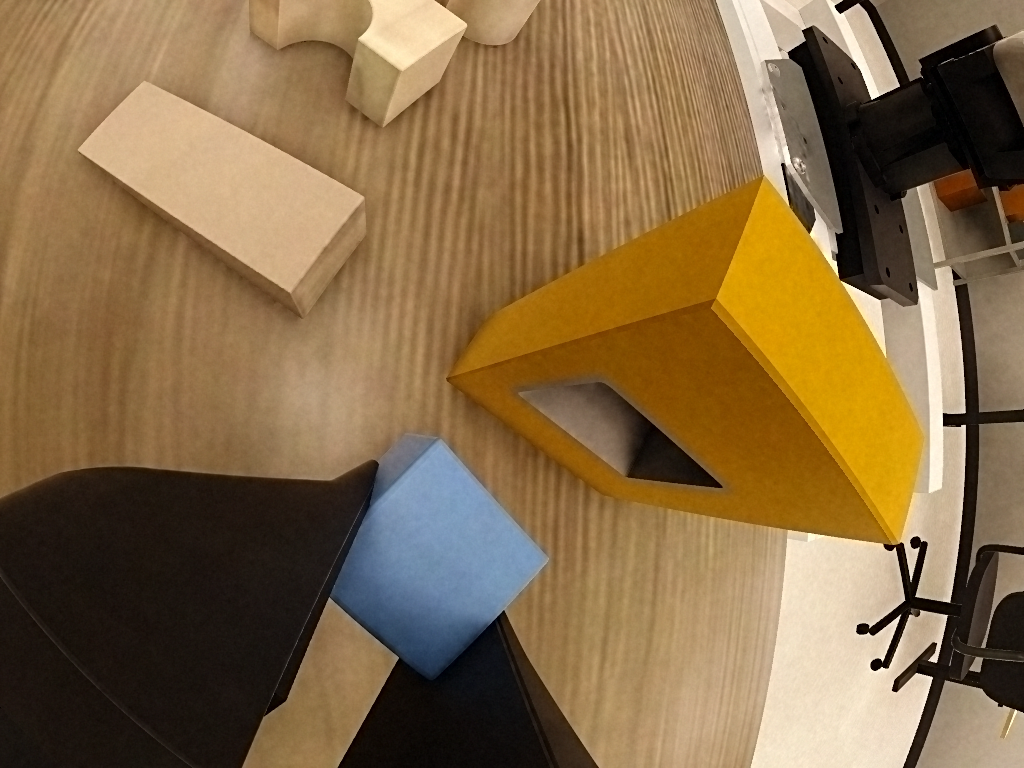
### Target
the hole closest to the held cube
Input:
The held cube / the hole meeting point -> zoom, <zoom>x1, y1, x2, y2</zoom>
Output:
<zoom>280, 180, 820, 720</zoom>
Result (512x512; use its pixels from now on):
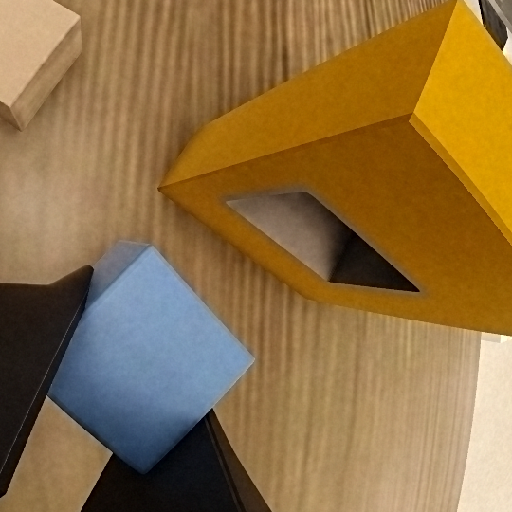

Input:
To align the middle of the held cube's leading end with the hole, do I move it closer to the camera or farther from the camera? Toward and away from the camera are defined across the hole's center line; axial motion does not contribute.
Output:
Farther

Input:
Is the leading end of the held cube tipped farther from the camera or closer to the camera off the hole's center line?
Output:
Farther

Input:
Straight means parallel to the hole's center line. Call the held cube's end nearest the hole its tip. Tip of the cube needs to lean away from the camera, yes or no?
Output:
No

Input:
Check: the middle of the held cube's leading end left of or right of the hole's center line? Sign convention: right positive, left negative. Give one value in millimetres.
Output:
-19.2

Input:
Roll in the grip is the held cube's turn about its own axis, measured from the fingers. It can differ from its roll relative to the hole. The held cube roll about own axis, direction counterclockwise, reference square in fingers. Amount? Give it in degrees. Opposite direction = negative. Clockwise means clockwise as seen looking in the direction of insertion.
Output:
-1

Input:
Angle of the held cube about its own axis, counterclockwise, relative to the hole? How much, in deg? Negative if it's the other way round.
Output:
0

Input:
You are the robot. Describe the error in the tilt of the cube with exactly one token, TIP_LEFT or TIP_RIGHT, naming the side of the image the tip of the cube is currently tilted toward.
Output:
TIP_RIGHT

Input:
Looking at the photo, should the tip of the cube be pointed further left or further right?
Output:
It should be pointed further left.

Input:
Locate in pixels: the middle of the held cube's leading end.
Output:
(182, 296)

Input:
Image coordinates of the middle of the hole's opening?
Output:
(319, 246)

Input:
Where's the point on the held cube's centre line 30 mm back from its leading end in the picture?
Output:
(74, 399)

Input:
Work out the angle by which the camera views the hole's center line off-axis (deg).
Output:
72°

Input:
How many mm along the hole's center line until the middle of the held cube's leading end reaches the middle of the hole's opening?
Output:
23.9 mm

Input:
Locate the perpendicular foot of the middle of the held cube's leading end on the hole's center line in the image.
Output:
(264, 345)

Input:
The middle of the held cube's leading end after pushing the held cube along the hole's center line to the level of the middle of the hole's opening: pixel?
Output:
(242, 199)
